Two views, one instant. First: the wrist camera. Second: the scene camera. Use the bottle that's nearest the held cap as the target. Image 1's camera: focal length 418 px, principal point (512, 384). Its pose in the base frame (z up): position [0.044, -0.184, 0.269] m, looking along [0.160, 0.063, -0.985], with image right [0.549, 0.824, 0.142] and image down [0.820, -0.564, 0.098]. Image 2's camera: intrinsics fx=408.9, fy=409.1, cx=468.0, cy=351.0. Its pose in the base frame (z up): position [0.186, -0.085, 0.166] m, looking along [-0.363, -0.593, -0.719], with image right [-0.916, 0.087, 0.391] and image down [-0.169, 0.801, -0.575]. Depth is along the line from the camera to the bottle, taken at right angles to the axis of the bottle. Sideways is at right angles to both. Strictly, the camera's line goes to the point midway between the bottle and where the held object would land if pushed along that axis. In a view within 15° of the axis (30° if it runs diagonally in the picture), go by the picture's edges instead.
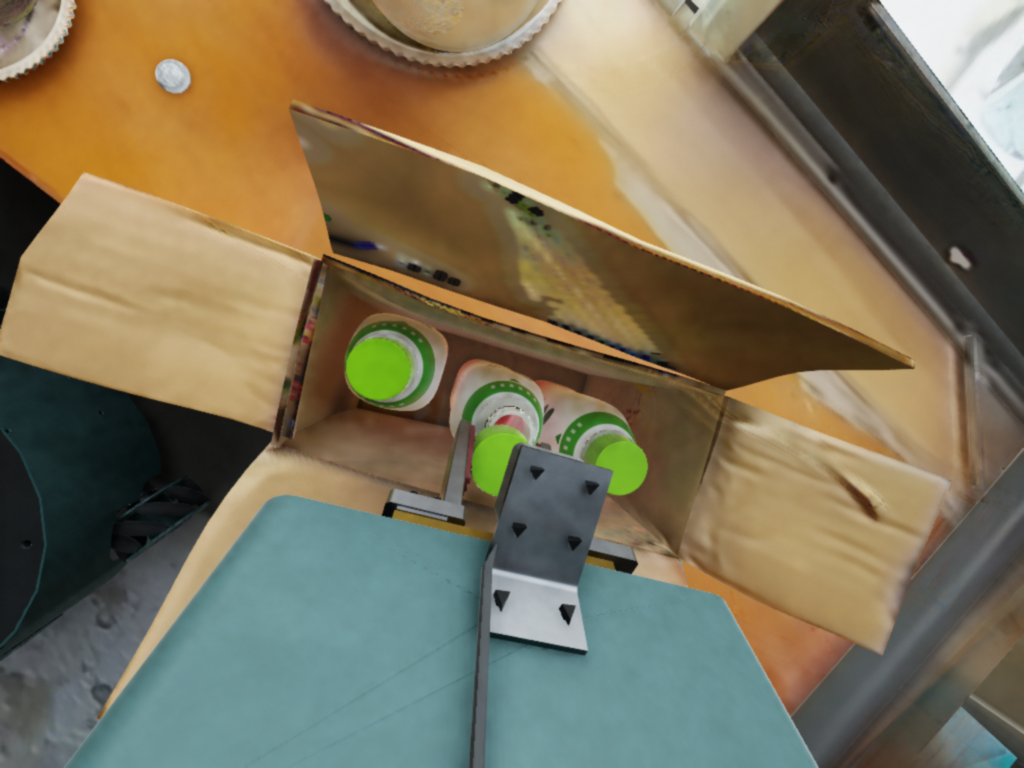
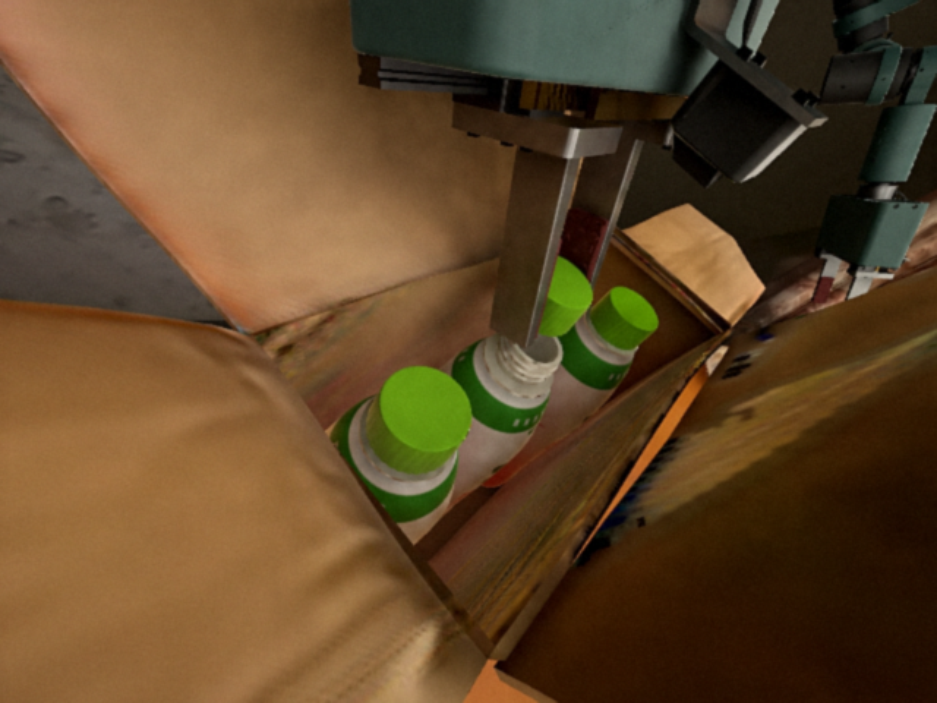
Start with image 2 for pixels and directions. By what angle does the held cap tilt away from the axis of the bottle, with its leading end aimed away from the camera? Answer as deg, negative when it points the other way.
0
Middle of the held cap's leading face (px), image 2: (538, 306)
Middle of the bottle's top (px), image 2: (537, 342)
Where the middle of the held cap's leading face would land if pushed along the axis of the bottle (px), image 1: (497, 450)
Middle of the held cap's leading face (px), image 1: (499, 455)
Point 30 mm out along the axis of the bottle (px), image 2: (579, 293)
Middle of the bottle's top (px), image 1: (510, 434)
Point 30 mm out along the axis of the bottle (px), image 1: (520, 448)
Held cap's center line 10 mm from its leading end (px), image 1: (501, 461)
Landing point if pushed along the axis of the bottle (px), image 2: (526, 321)
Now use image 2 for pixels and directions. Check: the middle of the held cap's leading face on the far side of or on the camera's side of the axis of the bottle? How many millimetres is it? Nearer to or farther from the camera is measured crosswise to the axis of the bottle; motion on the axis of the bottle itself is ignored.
6.3 mm to the far side
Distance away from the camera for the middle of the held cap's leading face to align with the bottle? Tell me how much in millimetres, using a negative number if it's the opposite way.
-6.3
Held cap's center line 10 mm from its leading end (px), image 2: (551, 289)
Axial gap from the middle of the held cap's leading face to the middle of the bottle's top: 9.9 mm
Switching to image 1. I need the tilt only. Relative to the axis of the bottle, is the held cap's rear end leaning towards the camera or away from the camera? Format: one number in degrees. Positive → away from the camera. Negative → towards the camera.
0
